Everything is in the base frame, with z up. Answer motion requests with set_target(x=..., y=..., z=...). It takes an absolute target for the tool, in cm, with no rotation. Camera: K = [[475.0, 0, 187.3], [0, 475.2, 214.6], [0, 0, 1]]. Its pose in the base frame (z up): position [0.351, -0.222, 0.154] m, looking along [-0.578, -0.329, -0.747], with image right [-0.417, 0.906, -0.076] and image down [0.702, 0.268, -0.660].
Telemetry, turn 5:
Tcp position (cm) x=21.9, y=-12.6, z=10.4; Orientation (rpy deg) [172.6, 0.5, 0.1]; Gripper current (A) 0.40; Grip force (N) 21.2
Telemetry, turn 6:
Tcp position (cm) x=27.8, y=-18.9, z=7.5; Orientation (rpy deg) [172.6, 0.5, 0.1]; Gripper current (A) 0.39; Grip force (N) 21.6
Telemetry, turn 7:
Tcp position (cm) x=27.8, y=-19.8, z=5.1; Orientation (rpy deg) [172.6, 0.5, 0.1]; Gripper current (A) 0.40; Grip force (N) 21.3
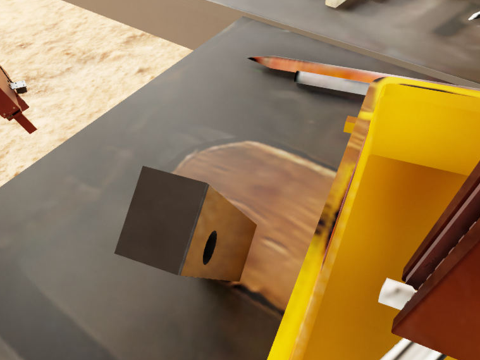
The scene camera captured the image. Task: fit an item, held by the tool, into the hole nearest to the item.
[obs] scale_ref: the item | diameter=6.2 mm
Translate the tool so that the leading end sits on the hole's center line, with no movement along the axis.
set_target(x=27.8, y=-19.8, z=4.6)
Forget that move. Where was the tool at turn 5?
x=21.9, y=-12.6, z=10.4
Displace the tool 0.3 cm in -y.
set_target(x=27.8, y=-20.1, z=5.1)
